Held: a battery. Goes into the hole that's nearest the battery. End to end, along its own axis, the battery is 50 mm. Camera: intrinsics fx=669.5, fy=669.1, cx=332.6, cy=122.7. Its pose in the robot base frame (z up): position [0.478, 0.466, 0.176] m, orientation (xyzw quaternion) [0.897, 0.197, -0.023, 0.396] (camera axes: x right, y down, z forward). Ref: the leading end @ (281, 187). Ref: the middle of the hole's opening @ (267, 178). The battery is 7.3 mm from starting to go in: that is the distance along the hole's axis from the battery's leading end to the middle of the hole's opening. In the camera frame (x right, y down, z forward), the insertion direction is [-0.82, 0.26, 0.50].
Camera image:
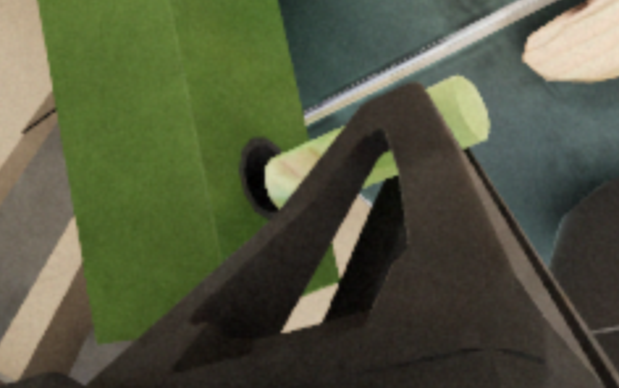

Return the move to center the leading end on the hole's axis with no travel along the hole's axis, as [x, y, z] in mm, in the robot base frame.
[1.2, -0.9, -6.2]

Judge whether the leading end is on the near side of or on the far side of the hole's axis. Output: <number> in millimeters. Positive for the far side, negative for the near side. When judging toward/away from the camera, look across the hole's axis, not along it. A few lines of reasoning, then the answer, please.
Leading end at (281, 187), hole at (267, 178)
Gap along the axis ≈ 7.3 mm
Pushed straight in, it lands at (257, 194)
Its miss has a component of 14.4 px to the near side
Scale that way ≈ 2.55 px/mm
Offset = 14.4 / 2.55 = 5.6 mm
So: -5.6

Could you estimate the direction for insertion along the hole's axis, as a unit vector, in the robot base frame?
[-0.61, -0.80, 0.00]

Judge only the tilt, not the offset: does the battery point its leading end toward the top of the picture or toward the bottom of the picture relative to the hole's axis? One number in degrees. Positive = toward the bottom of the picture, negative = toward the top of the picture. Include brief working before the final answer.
Leading end at (281, 187)
50 mm back along its center line: (476, 105)
If it were straight, that would be at (484, 132)
The difference has a component of 28.6 px toward the top of the picture
At about 5.15 px/mm, that's 28.6 / 5.15 = 5.6 mm
Its tail end leans asin(5.6 / 50) = 6° that way, so its leading end points toward the bottom of the picture
So: 6

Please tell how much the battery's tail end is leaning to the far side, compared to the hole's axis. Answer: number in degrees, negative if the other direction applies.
1

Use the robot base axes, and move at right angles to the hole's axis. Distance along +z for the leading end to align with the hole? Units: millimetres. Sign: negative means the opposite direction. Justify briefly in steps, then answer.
Move toward the bottom of the picture ≈ -3.0 mm, along [0.59, -0.45, 0.66]
Move to the far side ≈ 5.7 mm, along [0.53, -0.40, -0.75]
z: -3.0 × 0.66 + 5.7 × -0.75 = -6.3 mm
So: -6.3

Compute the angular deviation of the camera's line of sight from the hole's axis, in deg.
53 deg

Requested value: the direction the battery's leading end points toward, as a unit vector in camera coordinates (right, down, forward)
[-0.80, 0.37, 0.48]
